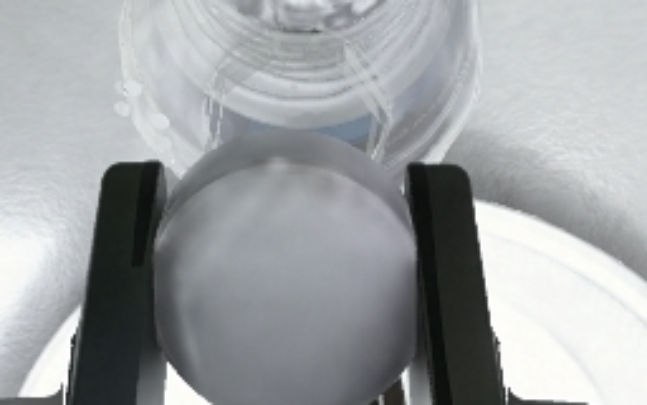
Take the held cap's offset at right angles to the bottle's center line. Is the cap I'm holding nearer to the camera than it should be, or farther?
It's farther than it should be.
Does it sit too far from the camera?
Yes.
